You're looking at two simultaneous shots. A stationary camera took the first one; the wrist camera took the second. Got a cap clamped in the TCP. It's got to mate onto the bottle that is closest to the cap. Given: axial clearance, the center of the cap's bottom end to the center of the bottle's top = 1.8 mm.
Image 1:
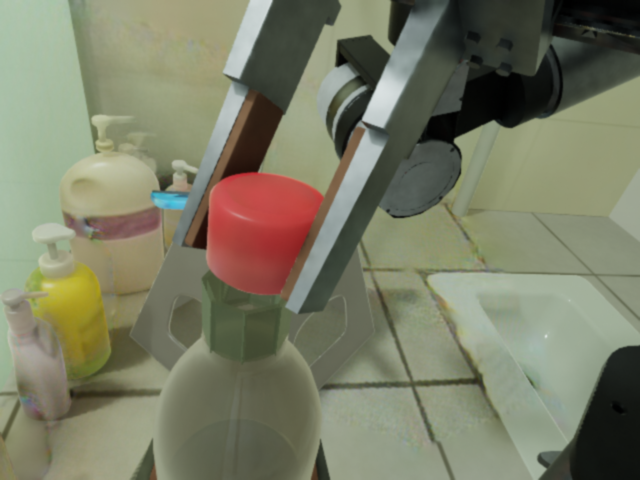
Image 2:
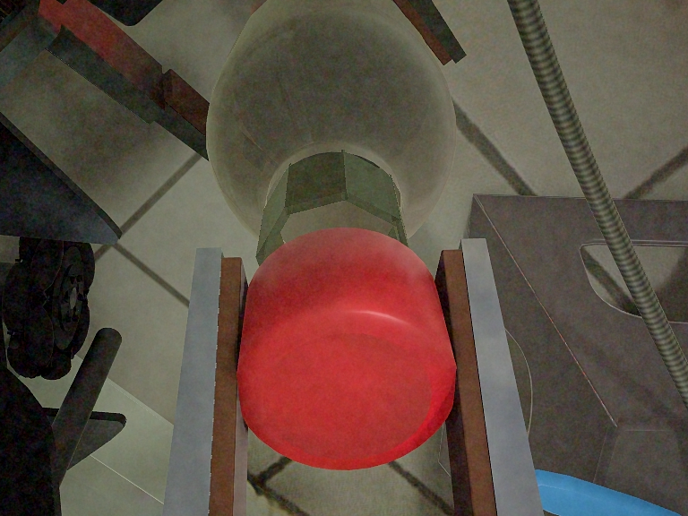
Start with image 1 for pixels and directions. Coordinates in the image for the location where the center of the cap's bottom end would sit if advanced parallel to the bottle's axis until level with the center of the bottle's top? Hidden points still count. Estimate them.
[261, 269]
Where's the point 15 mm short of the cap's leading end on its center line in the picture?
[268, 219]
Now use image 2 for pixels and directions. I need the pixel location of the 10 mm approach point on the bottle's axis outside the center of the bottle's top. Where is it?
[336, 297]
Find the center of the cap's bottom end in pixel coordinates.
[341, 304]
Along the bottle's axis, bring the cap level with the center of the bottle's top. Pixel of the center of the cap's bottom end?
[341, 298]
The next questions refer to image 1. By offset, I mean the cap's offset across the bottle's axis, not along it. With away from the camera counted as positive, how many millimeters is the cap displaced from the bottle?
5.5 mm
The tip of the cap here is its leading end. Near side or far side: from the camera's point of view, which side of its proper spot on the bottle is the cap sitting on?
Far side
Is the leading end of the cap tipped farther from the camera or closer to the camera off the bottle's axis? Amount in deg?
4 degrees closer
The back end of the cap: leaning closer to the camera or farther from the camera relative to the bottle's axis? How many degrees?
4 degrees farther
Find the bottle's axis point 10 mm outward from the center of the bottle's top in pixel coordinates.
[251, 252]
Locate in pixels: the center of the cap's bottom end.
[262, 264]
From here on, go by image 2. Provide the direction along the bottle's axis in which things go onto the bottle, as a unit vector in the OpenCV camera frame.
[-0.02, -0.47, 0.88]
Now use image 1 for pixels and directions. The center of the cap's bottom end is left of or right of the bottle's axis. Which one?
right
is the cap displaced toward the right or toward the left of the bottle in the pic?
toward the right
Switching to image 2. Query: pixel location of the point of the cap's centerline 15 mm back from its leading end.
[345, 363]
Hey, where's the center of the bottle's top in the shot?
[336, 265]
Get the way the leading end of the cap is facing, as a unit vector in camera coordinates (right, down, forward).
[-0.04, -0.53, 0.85]
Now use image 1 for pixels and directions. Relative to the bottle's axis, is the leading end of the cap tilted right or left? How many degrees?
1 degree left
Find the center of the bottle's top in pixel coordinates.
[249, 281]
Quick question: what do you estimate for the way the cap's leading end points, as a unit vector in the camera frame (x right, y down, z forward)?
[-0.17, 0.85, 0.50]
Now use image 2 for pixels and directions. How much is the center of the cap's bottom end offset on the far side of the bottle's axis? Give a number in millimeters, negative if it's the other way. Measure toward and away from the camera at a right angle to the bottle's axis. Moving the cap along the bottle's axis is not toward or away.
6.3
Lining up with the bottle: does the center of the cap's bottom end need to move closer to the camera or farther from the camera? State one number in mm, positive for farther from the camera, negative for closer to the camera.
-6.3
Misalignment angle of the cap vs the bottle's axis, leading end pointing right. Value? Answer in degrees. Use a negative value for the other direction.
-1
